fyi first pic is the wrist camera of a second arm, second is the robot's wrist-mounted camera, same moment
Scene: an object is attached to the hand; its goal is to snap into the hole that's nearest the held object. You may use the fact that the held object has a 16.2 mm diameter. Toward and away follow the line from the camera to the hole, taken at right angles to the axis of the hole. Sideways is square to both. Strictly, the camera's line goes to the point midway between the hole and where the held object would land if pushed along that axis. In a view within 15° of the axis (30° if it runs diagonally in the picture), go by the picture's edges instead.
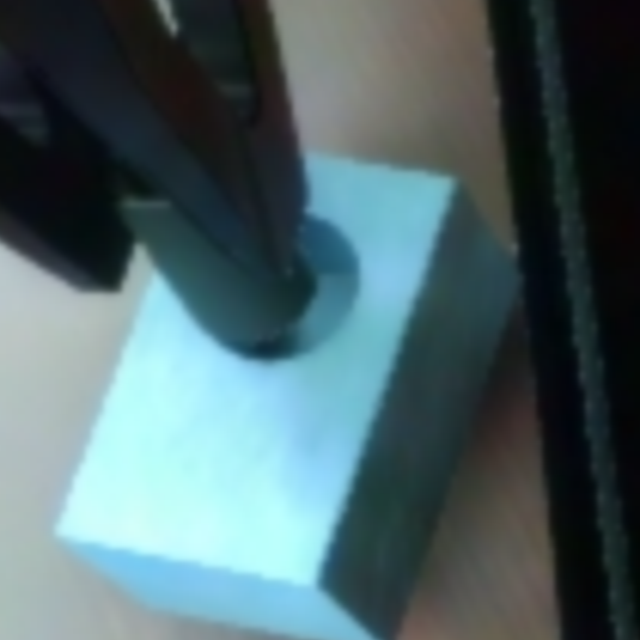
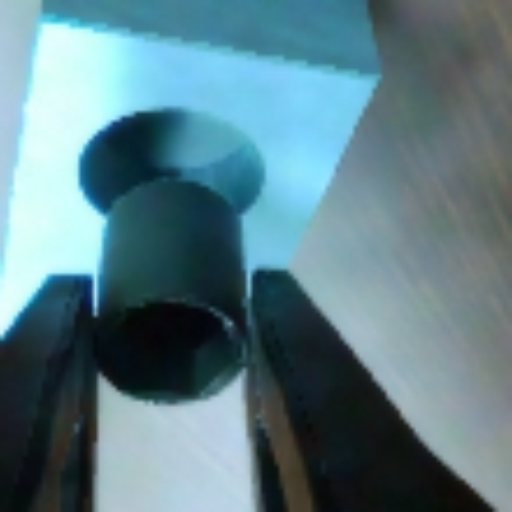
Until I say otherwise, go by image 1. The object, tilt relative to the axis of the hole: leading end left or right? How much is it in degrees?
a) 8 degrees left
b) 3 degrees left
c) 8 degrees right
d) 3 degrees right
a
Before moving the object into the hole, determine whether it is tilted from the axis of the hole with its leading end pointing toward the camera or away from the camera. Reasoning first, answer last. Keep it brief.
Leading end at (257, 299)
10 mm back along its center line: (210, 226)
If it were straight, that would be at (206, 241)
The difference has a component of 11.3 px away from the camera
At about 7.06 px/mm, that's 11.3 / 7.06 = 1.6 mm
Its tail end leans asin(1.6 / 10) = 9° that way, so its leading end points toward the camera
Answer: toward
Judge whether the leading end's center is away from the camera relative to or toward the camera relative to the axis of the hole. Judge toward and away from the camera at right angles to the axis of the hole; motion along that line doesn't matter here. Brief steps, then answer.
Image 1: leading end at (257, 299), hole at (279, 286)
Image 2: leading end at (173, 233), hole at (171, 176)
Let g be the gap along the axis, d the offset away from image 1's camera, and s the offset to the right in image 1
s ≈ -3.1 mm
In image 1 it looks 0.3 mm out along the axis: 0.73 g + 0.68 d + 0.01 s = 0.3
In image 2 it looks 6.5 mm out along the axis: 0.73 g - 0.5 d - 0.46 s = 6.5
Solving: g = 4.2 mm, d = -4.0 mm
Answer: toward
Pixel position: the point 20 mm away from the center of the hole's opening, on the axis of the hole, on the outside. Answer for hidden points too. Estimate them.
(178, 167)
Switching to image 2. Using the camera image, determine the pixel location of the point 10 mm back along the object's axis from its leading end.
(172, 291)
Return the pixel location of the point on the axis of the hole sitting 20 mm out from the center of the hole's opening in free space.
(167, 323)
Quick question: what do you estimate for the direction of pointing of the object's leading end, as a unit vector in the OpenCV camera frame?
[0.00, -0.54, 0.84]
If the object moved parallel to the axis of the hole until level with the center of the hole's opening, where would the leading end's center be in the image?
(174, 205)
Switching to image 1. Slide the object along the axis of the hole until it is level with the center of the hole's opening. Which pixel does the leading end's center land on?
(276, 321)
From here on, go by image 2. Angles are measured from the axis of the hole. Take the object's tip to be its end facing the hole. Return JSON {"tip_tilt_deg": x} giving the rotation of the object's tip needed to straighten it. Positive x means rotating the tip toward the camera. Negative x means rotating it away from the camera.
{"tip_tilt_deg": 13}
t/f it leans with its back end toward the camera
true
